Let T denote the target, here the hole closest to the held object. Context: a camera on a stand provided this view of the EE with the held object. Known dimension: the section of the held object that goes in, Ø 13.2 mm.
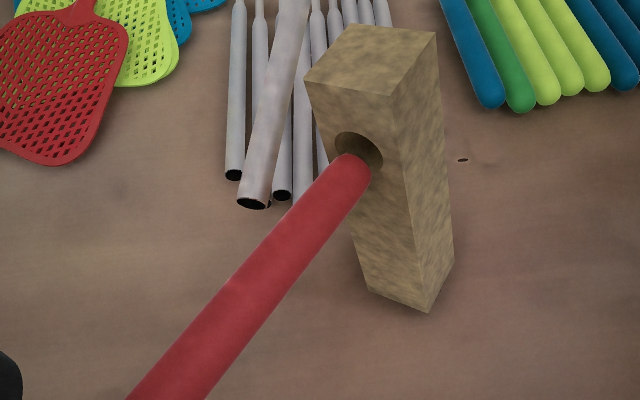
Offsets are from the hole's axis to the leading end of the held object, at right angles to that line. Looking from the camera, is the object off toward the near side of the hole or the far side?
Far side
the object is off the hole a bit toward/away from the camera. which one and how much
away, 5 mm
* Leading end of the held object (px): [355, 167]
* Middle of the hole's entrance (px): [358, 152]
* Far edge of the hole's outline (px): [349, 165]
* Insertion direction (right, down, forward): [0.51, -0.71, 0.48]
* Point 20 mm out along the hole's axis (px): [322, 203]
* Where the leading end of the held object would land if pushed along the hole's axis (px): [357, 164]
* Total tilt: 3.7°
